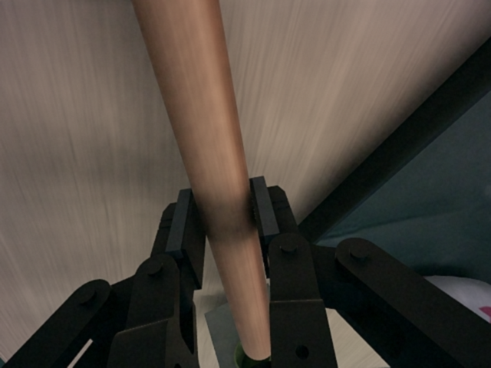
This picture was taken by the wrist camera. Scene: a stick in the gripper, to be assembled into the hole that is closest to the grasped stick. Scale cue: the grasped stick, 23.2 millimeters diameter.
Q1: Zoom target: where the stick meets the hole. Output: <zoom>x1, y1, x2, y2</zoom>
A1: <zoom>210, 228, 350, 368</zoom>
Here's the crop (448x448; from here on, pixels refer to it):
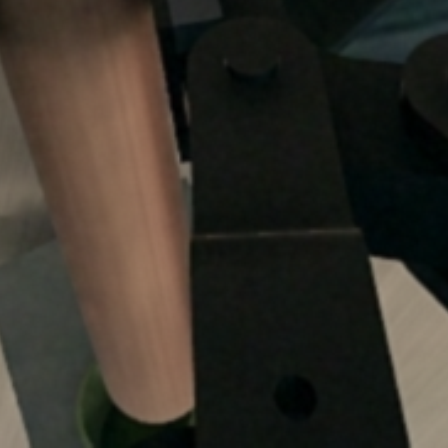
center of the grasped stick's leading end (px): (156, 365)
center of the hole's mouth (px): (136, 403)
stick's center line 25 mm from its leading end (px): (142, 305)
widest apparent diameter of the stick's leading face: 115 px
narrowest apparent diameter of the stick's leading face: 107 px
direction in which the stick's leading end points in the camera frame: [0.14, 0.81, 0.57]
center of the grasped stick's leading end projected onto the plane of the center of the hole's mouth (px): (167, 397)
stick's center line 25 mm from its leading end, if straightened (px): (140, 314)

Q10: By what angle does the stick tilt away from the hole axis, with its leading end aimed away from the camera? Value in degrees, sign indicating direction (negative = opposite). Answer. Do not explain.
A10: -3

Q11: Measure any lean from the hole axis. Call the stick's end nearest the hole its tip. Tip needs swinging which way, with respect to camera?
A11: Away from the camera.

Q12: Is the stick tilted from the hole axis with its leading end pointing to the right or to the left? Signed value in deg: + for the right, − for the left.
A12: -2

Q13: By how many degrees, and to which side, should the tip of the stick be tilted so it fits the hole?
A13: 2° to the right
